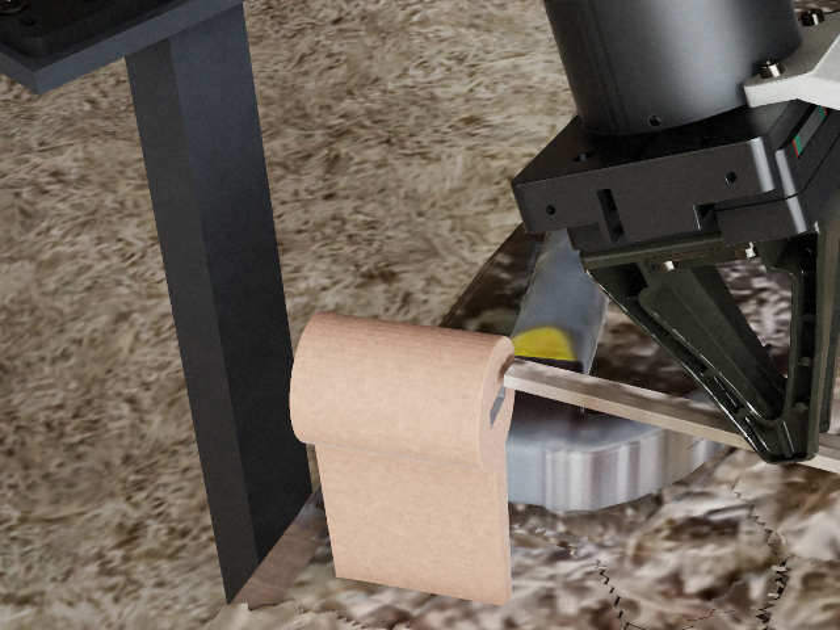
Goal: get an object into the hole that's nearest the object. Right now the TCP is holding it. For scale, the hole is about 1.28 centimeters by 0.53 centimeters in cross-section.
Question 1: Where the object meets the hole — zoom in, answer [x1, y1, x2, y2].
[460, 260, 640, 440]
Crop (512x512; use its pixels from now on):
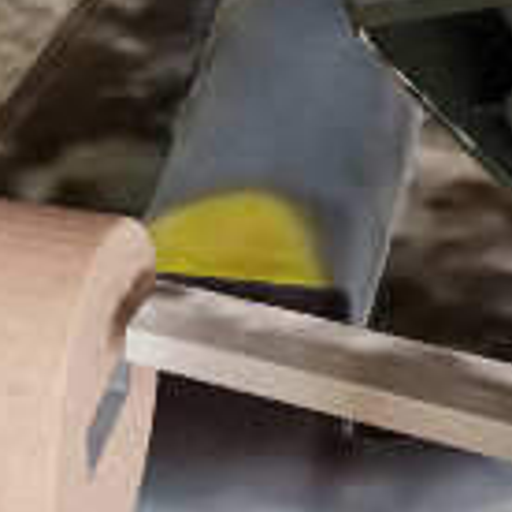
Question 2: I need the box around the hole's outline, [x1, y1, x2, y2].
[89, 348, 127, 472]
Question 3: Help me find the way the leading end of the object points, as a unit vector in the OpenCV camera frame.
[-0.91, -0.22, 0.34]
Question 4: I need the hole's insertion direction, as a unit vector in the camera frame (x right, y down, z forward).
[-0.95, -0.13, 0.29]
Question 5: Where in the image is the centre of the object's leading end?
[137, 318]
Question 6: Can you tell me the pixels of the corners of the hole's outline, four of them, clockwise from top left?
[125, 348], [127, 389], [92, 472], [89, 430]
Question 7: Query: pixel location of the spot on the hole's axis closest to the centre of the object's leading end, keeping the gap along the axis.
[131, 413]
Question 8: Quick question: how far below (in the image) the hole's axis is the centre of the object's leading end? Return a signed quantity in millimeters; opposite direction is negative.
-9.2
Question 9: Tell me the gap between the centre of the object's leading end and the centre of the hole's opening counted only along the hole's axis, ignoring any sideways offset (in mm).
2.3 mm
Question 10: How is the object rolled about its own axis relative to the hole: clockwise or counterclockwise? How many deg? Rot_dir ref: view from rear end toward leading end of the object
Clockwise, 12°
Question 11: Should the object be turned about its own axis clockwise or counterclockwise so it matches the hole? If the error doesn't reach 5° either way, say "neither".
Counterclockwise
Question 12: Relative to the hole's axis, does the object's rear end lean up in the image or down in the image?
Down
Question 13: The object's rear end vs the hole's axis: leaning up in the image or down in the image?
Down
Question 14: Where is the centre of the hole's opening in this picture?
[108, 409]
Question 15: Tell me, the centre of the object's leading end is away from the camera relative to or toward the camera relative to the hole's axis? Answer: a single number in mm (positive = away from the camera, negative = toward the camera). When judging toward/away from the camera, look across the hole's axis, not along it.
-3.0
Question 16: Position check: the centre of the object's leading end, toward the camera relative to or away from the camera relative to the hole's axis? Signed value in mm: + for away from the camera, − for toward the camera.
-3.0
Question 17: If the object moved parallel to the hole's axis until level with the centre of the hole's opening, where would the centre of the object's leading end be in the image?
[114, 315]
